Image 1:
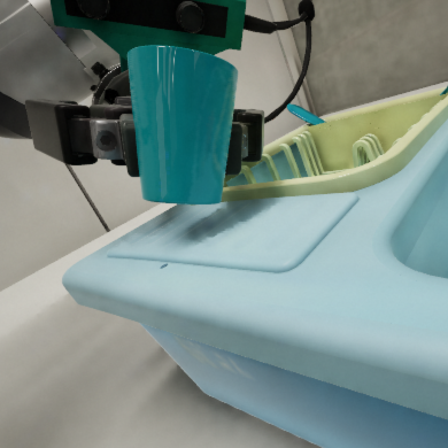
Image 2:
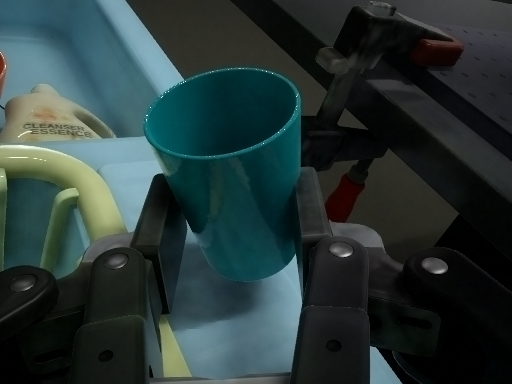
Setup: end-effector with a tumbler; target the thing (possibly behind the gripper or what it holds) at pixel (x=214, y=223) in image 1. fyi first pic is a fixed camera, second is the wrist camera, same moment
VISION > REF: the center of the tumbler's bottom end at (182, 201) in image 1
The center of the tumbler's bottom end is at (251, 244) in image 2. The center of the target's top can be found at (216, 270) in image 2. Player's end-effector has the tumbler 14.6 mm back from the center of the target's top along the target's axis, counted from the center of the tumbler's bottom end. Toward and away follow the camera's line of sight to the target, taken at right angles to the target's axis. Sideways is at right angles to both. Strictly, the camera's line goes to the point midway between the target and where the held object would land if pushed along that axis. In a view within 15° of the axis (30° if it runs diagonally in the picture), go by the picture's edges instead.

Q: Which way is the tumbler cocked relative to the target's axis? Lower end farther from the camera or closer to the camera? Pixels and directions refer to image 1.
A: closer
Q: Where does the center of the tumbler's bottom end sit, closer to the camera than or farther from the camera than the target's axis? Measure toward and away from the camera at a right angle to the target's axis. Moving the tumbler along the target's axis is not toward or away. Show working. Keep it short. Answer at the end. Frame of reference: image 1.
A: Image 1: lower end at (182, 201), target at (214, 223)
Image 2: lower end at (251, 244), target at (216, 270)
Let g be the gap along the axis, d the offset away from image 1's camera, and s the offset to the right in image 1
s ≈ -7.8 mm
In image 1 it looks 13.7 mm out along the axis: 0.96 g + 0.27 d + 0.01 s = 13.7
In image 2 it looks 11.9 mm out along the axis: 0.69 g - 0.71 d - 0.11 s = 11.9
Solving: g = 14.7 mm, d = -1.3 mm
Final answer: closer
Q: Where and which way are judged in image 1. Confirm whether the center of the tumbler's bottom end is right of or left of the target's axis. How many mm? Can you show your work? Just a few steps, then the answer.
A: Lower end at (182, 201), target at (214, 223)
Gap along the axis ≈ 14.6 mm
Pushed straight on, it lands at (198, 231)
Its miss has a component of 18.4 px left
Scale that way ≈ 2.37 px/mm
Offset = 18.4 / 2.37 = 7.8 mm
Final answer: left, 7.8 mm
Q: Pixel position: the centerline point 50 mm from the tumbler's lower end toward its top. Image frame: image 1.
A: (185, 74)
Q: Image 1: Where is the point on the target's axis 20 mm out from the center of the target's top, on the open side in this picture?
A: (194, 181)
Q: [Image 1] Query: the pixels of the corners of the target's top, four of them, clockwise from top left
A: (100, 252), (182, 205), (364, 186), (286, 264)
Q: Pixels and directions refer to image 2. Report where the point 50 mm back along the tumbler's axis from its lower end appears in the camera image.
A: (223, 117)
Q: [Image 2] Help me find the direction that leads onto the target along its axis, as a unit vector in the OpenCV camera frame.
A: [-0.32, 0.74, 0.59]
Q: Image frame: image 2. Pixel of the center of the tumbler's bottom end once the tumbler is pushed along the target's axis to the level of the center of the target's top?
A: (238, 273)
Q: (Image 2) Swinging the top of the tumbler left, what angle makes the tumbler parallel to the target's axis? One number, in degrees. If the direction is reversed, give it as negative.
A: -25
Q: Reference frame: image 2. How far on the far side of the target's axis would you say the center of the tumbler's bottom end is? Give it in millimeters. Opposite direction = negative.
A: 2.7
